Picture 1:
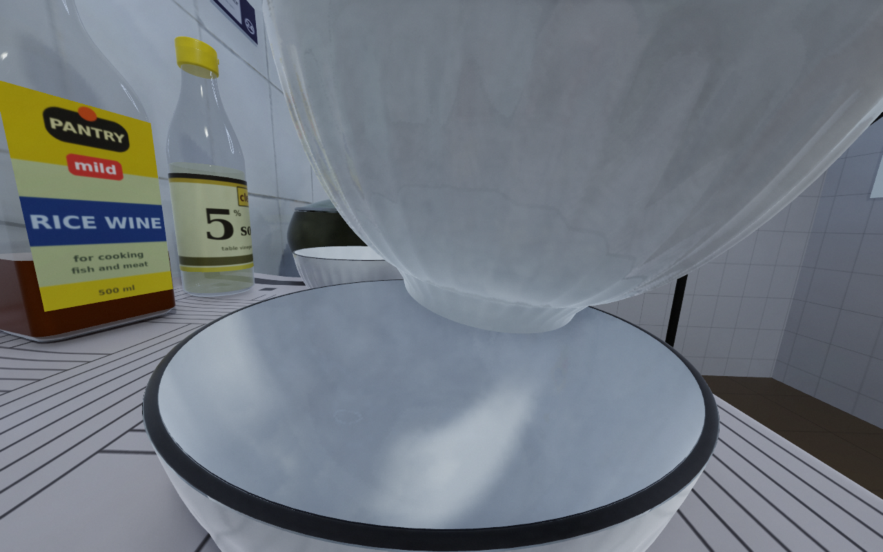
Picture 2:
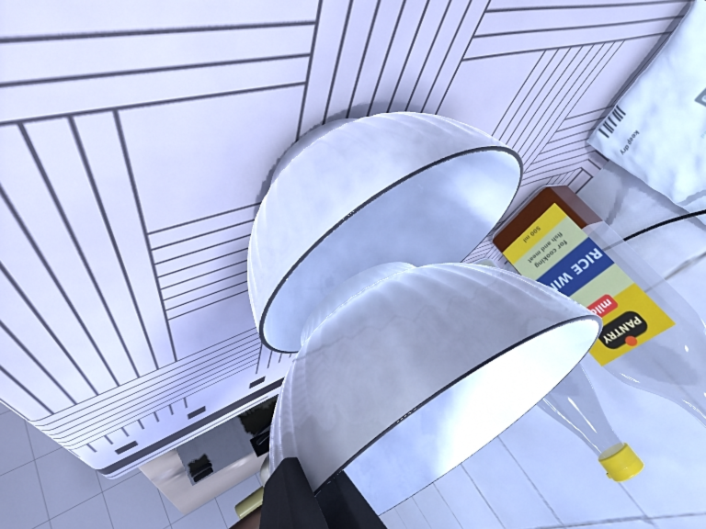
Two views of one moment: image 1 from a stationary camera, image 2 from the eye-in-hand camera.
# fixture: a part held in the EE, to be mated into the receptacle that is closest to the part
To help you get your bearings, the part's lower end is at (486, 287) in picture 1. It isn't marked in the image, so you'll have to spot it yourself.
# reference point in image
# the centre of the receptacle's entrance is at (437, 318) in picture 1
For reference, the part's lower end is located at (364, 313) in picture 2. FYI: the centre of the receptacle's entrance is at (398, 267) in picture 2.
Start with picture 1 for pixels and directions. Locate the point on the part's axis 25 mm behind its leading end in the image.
(502, 211)
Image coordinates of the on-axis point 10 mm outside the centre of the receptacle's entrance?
(438, 284)
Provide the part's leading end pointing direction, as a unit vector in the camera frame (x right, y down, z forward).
[-0.12, 0.92, 0.36]
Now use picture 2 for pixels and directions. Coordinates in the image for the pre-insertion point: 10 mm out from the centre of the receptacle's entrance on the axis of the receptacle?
(412, 287)
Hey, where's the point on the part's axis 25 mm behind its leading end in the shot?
(399, 365)
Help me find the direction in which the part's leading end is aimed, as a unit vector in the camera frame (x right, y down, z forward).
[-0.49, -0.67, 0.56]
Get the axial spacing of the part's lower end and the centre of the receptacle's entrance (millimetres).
6.6 mm
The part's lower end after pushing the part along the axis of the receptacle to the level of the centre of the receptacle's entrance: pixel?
(355, 300)
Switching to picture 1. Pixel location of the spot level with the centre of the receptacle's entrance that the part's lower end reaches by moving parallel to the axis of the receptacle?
(485, 306)
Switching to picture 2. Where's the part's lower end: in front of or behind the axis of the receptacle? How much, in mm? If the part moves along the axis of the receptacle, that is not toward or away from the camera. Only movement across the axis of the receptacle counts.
Behind, 3.5 mm
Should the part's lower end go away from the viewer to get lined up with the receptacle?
No
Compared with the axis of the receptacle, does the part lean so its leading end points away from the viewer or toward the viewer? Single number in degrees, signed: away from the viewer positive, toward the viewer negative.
12
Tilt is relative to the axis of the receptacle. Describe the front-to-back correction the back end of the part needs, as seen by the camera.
Leaning away from the camera
